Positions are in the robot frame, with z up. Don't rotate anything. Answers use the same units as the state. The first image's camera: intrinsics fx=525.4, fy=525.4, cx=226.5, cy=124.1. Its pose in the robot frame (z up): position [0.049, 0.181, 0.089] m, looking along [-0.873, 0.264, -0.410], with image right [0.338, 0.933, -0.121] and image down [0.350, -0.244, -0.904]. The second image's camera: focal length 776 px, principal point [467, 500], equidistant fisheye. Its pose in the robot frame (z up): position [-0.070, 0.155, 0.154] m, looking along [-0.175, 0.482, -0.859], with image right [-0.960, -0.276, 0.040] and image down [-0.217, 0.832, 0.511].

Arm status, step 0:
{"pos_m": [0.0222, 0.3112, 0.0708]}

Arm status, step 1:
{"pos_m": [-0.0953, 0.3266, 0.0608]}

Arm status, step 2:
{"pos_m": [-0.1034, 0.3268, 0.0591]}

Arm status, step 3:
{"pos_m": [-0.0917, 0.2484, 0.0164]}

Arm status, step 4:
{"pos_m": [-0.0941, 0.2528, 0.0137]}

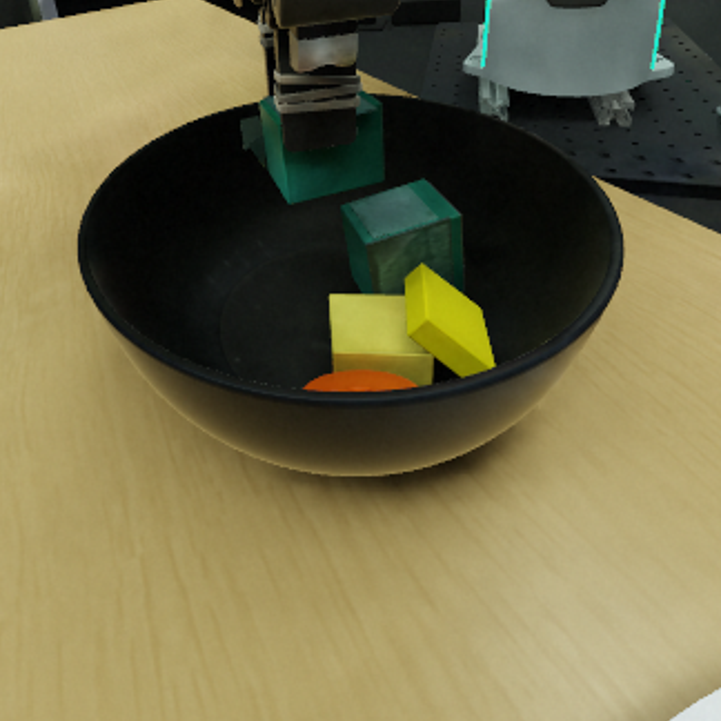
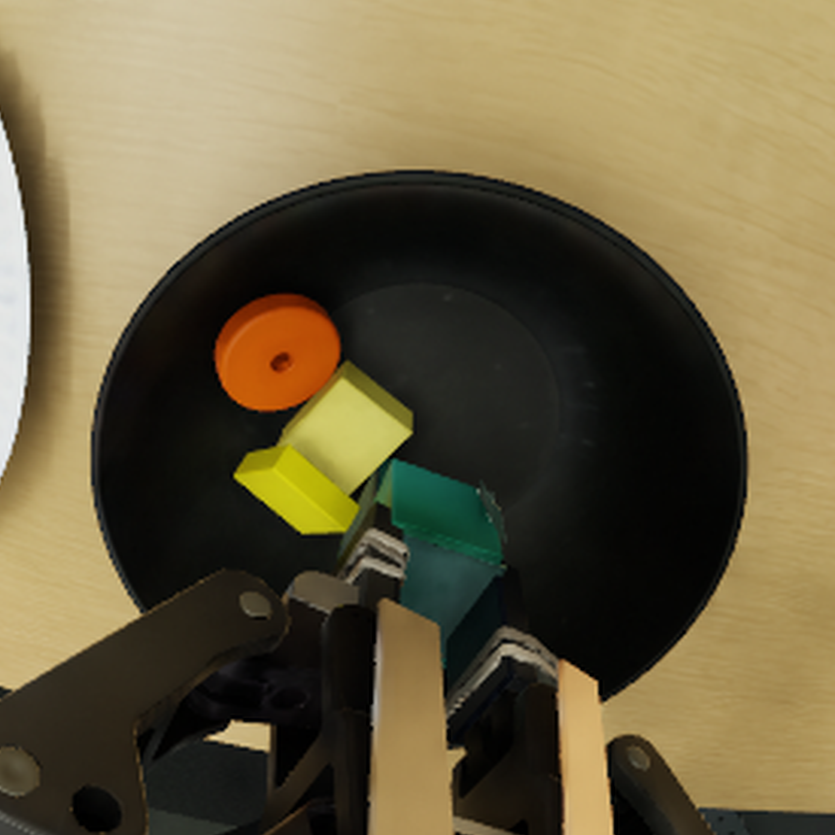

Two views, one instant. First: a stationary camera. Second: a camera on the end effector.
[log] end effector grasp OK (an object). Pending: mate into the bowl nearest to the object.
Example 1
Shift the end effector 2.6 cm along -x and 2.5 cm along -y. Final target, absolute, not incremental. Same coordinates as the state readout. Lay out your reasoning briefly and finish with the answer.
Now at [-0.0941, 0.2528, 0.0137]
Move by [-0.0260, -0.0250, 0.0000]
x: -0.0941 - 0.0260 = -0.1201
y: 0.2528 - 0.0250 = 0.2278
z: 0.0137 + 0.0000 = 0.0137
Answer: [-0.1201, 0.2278, 0.0137]
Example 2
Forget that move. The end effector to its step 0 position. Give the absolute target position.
[0.0222, 0.3112, 0.0708]
